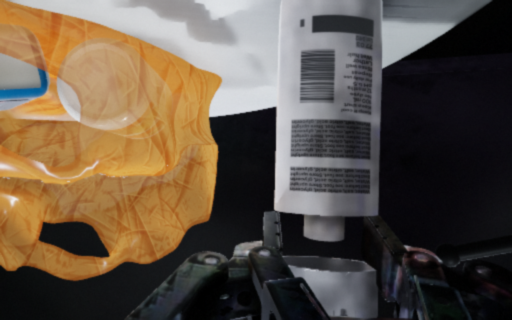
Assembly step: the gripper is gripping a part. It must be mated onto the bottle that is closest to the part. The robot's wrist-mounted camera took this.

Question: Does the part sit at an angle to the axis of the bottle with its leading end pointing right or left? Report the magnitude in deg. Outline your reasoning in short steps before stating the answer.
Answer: Leading end at [323, 262]
10 mm back along its center line: [323, 285]
If it were straight, that would be at [323, 285]
The difference has a component of 0.2 px left
At about 2.29 px/mm, that's 0.2 / 2.29 = 0.1 mm
Its back end leans asin(0.1 / 10) = 1° that way, so its leading end points right
So: Right, 1°
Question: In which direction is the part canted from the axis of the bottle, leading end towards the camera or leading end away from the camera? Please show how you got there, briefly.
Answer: Leading end at [323, 262]
10 mm back along its center line: [323, 285]
If it were straight, that would be at [323, 285]
The difference has a component of 0.4 px towards the camera
At about 0.72 px/mm, that's 0.4 / 0.72 = 0.6 mm
Its back end leans asin(0.6 / 10) = 3° that way, so its leading end points away from the camera
So: Away
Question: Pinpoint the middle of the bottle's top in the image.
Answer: [323, 237]
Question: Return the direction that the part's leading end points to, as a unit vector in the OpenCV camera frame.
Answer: [0.05, -0.99, 0.09]
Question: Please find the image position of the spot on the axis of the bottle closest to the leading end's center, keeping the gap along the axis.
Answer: [323, 262]
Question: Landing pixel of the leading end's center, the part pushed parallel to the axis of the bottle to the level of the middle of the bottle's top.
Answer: [324, 237]
